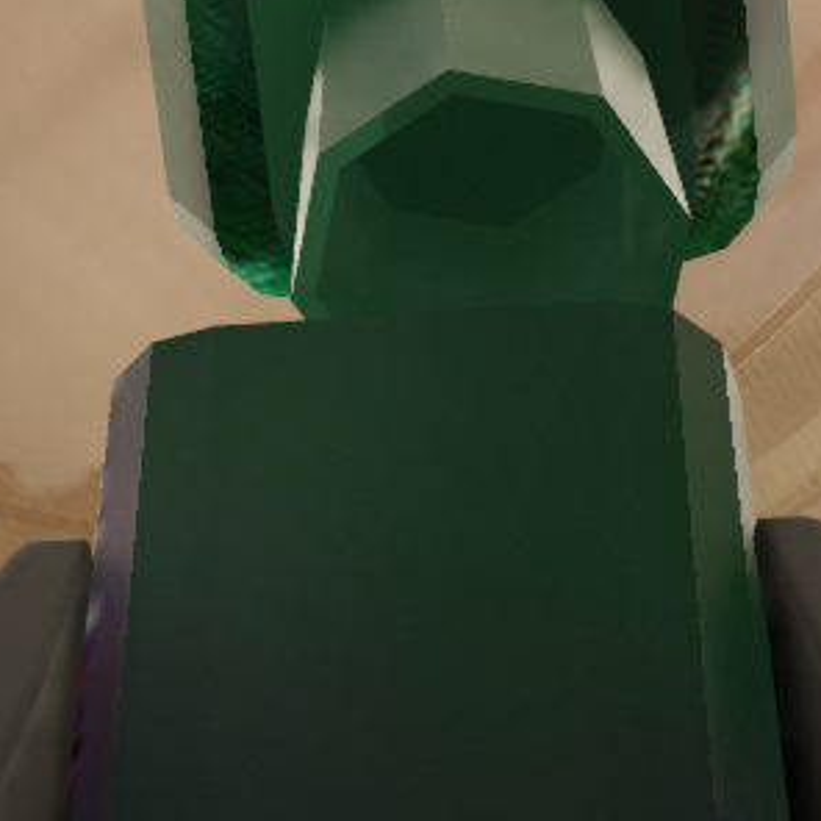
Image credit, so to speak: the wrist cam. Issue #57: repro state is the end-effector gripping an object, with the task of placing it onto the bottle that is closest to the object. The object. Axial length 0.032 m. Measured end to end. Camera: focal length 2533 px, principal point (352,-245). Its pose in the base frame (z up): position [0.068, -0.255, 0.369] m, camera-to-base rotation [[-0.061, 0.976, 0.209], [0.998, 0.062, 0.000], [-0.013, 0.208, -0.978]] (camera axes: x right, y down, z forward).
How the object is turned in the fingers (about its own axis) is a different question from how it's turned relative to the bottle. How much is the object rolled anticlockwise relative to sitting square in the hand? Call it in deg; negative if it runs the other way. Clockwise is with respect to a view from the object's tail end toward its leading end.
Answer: +4
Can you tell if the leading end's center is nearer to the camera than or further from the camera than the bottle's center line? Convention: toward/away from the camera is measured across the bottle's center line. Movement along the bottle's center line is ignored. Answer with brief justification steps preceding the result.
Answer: Leading end at (436,548), bottle at (490,260)
Gap along the axis ≈ 26.4 mm
Pushed straight on, it lands at (427,318)
Its miss has a component of 54.4 px further from the camera
Scale that way ≈ 15.87 px/mm
Offset = 54.4 / 15.87 = 3.4 mm
Final answer: further
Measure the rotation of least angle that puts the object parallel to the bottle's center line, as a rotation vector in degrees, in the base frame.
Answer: [0, -14, 0]
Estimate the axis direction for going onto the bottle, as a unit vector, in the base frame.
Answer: [0.00, 0.00, -1.00]
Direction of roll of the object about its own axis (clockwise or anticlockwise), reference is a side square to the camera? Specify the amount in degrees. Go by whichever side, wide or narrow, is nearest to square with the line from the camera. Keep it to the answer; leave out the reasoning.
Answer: 5° anticlockwise
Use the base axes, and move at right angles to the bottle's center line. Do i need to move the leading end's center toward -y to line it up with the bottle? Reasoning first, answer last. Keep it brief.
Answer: Move to the right ≈ 3.9 mm, along [-0.13, 0.99, 0.00]
Move further from the camera ≈ -3.4 mm, along [0.99, 0.13, 0.00]
y: 3.9 × 0.99 + -3.4 × 0.13 = 3.4 mm
Final answer: no
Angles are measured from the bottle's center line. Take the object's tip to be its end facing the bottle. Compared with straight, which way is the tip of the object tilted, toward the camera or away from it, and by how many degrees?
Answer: Toward the camera, 14°
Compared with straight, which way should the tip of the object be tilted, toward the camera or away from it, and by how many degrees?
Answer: Away from the camera, 14°
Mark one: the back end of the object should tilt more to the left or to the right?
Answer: right
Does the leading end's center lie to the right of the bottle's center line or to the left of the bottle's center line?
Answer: left
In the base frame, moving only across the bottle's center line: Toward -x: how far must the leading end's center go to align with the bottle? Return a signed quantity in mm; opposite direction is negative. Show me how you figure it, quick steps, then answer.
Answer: Move to the right ≈ 3.9 mm, along [-0.13, 0.99, 0.00]
Move further from the camera ≈ -3.4 mm, along [0.99, 0.13, 0.00]
x: 3.9 × -0.13 + -3.4 × 0.99 = -3.9 mm
Final answer: +3.9
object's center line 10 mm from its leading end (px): (437,707)
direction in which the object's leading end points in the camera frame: [0.02, -0.44, 0.90]
